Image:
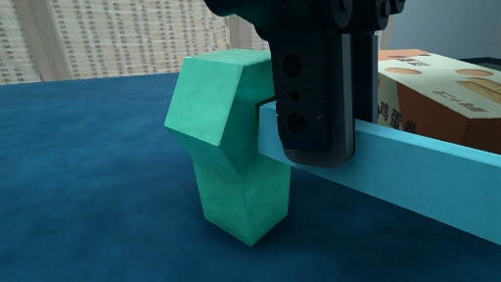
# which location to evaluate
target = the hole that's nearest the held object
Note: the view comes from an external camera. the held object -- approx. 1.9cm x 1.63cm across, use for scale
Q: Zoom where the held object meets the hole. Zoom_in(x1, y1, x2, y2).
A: zoom_in(190, 0, 470, 280)
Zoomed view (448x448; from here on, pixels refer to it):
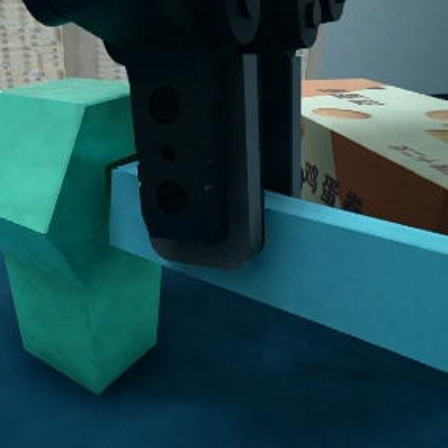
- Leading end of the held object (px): (132, 199)
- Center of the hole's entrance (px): (127, 194)
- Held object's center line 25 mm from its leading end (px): (223, 228)
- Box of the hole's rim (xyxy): [104, 148, 148, 241]
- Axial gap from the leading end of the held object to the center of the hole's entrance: 4.2 mm
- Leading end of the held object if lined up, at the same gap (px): (141, 197)
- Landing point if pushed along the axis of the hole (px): (118, 195)

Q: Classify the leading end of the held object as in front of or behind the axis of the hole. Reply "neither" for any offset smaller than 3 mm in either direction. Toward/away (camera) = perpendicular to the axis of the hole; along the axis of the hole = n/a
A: In front

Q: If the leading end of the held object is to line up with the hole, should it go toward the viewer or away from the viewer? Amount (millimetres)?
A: 3.7 mm away

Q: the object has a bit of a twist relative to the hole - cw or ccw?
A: cw

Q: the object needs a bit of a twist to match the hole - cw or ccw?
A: ccw

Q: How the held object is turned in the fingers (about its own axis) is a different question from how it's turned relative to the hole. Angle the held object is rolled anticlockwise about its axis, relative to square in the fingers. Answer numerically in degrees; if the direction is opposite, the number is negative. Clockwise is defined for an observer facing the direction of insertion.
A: 2
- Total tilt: 2°
